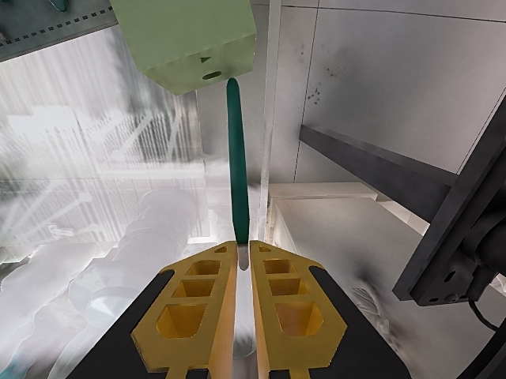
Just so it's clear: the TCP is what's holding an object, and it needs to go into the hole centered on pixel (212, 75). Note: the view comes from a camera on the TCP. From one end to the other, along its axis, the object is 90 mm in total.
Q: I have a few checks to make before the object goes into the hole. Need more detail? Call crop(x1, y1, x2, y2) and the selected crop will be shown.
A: crop(170, 70, 270, 170)
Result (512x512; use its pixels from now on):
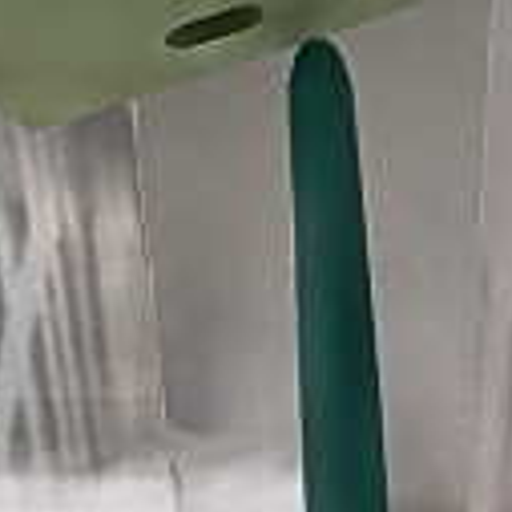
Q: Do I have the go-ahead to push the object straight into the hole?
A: Not yet. Tilt the object's tail end 14 deg right, pivoting on its leading end. Shift the object 7.2 mm left and 3.9 mm towards the camera. Then push it straight in.
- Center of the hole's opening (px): [215, 27]
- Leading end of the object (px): [317, 42]
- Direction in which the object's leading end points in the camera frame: [-0.05, -0.97, -0.24]
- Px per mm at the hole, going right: 13.2
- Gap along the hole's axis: 1.9 mm
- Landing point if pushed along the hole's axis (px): [309, 16]
